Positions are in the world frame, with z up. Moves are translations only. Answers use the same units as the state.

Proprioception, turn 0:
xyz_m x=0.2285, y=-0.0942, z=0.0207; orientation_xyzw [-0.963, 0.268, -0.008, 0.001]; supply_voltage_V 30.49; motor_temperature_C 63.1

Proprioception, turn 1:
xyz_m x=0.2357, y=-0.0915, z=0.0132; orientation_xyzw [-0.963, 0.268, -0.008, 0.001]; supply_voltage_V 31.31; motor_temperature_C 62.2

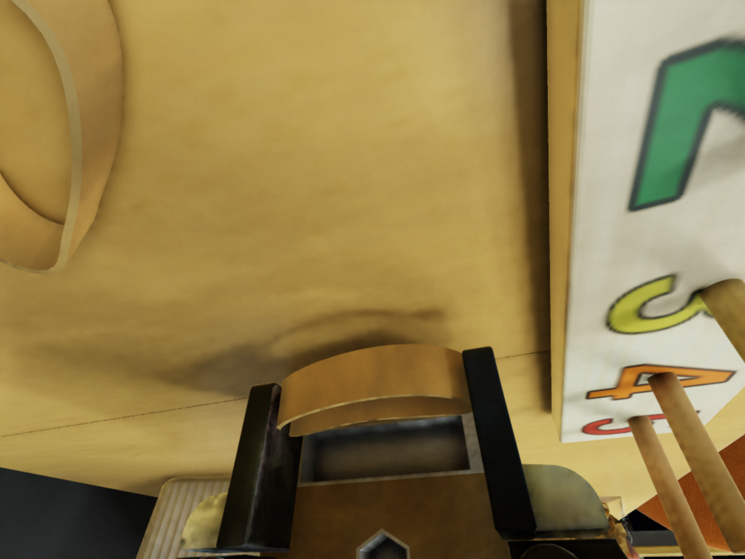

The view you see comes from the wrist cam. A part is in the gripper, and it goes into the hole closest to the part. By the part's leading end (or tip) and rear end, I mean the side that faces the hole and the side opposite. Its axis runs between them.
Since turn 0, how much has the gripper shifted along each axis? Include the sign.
x=0.0072, y=0.0027, z=-0.0075
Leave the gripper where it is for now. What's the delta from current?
x=0.0000, y=0.0000, z=0.0000
